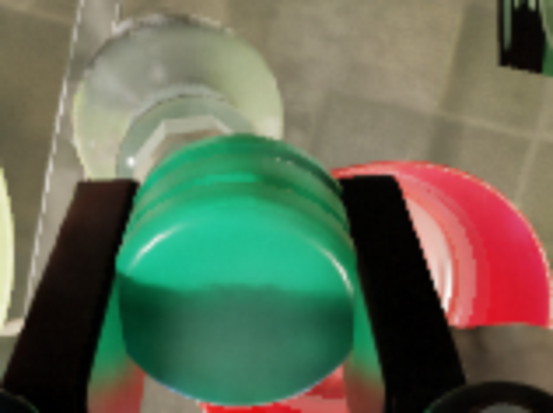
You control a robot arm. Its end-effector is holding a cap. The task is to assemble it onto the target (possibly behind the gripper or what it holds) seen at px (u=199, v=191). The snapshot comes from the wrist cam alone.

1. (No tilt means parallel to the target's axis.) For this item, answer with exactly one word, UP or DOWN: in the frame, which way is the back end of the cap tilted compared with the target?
DOWN
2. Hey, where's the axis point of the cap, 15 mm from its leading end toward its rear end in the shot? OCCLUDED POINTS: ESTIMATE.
[237, 309]
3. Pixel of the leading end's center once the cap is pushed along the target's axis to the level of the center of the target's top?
[214, 172]
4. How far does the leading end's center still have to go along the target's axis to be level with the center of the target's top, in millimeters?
Unclear when looking along the axis: roughly 29 to 43 mm. A look from the side would settle it.
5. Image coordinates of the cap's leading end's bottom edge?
[241, 325]
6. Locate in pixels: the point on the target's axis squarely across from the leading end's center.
[221, 260]
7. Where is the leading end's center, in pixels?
[241, 234]
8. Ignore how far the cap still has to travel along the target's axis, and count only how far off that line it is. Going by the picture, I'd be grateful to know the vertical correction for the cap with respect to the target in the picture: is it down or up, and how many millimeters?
Down, 3.1 mm
